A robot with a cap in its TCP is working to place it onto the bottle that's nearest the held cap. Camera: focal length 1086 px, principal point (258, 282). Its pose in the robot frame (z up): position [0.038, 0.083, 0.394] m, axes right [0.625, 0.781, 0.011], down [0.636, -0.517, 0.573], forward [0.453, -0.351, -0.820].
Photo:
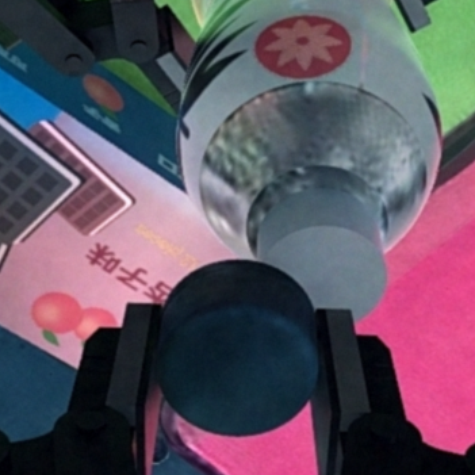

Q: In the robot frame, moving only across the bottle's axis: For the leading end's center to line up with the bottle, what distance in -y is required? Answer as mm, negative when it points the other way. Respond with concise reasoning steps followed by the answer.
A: Move right ≈ 17.7 mm, along [0.59, 0.81, 0.00]
Move away from the camera ≈ -3.7 mm, along [0.81, -0.59, 0.00]
y: 17.7 × 0.81 + -3.7 × -0.59 = 16.5 mm
=> -16.5
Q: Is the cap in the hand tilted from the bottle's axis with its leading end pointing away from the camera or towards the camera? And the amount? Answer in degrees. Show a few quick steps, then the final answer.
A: If it were straight, the cap would be seen about 37° from end-on
It's seen about 32° from end-on
Its tail end leans 37 - 32 = 5° towards the camera, so its leading end points away from the camera
=> away, 5 deg
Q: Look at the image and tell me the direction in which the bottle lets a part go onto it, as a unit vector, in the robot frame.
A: [0.00, 0.00, -1.00]
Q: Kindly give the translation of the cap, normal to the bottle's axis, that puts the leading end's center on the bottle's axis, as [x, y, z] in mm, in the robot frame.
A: [7.3, 16.5, 0.0]
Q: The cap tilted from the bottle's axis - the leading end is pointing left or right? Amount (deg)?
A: 0 deg
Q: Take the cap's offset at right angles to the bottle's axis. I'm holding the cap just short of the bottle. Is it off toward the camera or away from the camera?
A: It's off away from the camera.
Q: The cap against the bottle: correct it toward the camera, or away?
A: toward the camera
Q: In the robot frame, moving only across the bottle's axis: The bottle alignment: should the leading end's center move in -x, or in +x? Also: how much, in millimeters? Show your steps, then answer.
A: Move right ≈ 17.7 mm, along [0.59, 0.81, 0.00]
Move away from the camera ≈ -3.7 mm, along [0.81, -0.59, 0.00]
x: 17.7 × 0.59 + -3.7 × 0.81 = 7.4 mm
=> +x, 7.4 mm
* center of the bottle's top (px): (322, 280)
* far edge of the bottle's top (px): (323, 332)
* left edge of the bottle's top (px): (257, 284)
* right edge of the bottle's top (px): (388, 277)
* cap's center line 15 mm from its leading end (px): (237, 368)
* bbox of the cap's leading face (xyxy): [159, 257, 316, 390]
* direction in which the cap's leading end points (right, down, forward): [-0.01, -0.50, 0.87]
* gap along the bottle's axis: 9.3 mm
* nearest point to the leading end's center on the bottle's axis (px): (325, 307)
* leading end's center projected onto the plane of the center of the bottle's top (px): (238, 299)
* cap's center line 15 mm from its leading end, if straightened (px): (237, 374)
